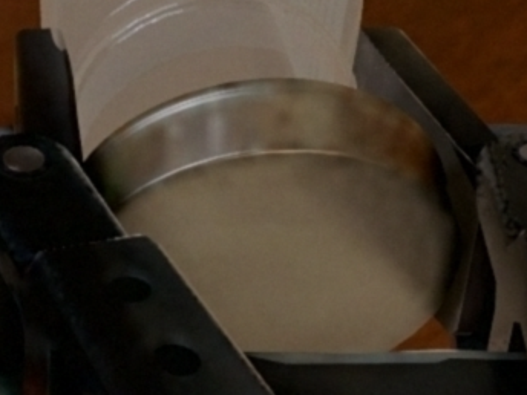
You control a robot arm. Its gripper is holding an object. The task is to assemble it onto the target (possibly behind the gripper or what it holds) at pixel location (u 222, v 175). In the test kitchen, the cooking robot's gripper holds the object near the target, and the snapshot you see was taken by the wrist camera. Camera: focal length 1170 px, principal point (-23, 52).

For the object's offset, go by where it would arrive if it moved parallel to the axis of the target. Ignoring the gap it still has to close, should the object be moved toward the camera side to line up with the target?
Yes
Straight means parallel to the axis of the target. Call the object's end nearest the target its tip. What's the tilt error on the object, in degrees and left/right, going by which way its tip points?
4° right
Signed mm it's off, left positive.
-2 mm
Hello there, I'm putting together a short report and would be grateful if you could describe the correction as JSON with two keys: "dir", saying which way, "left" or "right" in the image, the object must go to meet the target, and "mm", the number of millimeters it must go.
{"dir": "left", "mm": 2}
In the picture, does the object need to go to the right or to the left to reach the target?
It needs to go to the left.
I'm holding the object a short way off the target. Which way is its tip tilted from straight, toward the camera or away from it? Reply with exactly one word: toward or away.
toward
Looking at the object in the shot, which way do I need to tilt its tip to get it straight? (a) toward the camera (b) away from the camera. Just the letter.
b
